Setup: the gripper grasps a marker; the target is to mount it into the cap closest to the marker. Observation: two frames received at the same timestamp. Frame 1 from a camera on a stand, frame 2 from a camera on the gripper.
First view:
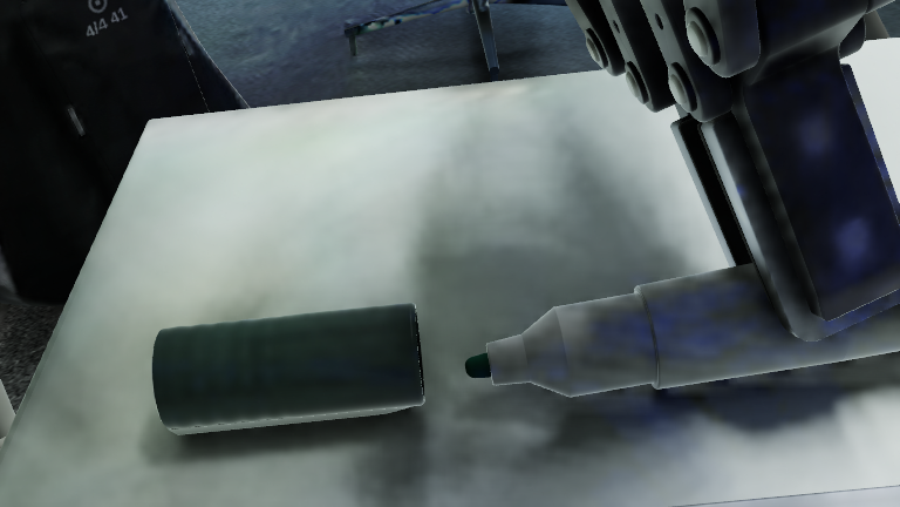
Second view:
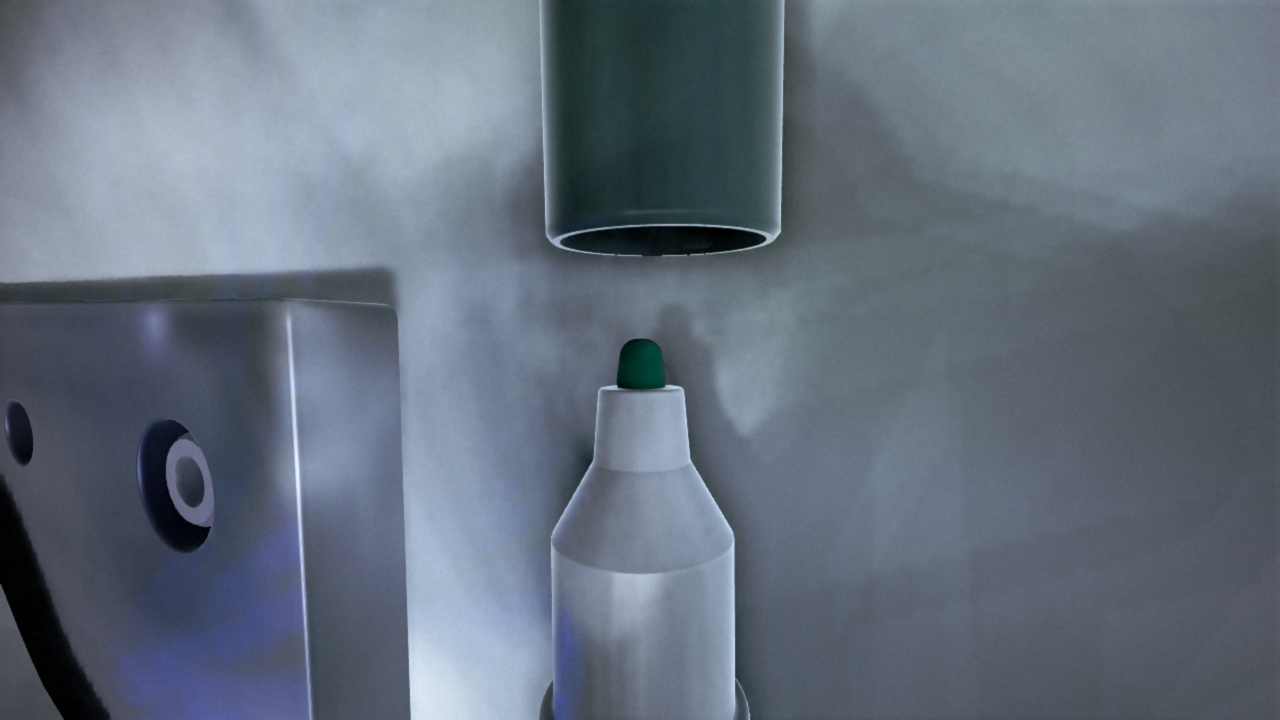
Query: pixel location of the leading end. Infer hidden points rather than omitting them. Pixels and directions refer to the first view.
(465, 368)
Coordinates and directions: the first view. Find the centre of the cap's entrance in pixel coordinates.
(419, 353)
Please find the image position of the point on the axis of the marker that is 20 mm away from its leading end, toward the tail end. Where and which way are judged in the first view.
(585, 347)
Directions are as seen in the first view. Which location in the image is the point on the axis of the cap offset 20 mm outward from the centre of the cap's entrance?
(539, 341)
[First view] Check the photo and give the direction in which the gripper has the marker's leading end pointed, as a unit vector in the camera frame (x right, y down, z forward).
[-0.99, 0.17, 0.01]
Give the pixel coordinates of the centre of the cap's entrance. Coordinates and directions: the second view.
(662, 243)
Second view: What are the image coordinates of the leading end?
(640, 338)
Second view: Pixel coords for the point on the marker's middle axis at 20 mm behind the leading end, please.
(642, 578)
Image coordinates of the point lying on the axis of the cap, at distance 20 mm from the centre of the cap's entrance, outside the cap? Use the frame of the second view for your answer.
(663, 501)
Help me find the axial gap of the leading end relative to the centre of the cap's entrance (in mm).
7
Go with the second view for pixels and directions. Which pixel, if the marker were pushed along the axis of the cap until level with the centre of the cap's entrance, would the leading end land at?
(639, 248)
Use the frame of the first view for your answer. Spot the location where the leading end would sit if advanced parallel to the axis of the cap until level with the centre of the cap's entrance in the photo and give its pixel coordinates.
(421, 373)
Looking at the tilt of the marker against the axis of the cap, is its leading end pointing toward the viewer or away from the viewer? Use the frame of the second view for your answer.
away
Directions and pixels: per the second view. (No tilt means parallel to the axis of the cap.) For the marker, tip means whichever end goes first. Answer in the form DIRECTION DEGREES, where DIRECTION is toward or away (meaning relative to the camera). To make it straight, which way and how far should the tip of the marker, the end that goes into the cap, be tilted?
toward 4
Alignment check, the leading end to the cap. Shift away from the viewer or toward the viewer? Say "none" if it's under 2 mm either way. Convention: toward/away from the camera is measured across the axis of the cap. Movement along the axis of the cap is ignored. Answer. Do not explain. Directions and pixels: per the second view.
toward
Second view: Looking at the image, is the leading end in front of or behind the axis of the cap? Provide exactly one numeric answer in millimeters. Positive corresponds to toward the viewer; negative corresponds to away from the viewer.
-3
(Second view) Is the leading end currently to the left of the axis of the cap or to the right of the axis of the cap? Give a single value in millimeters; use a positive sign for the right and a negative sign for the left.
-2
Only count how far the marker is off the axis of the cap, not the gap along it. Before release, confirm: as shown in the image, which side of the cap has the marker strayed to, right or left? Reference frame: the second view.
Left
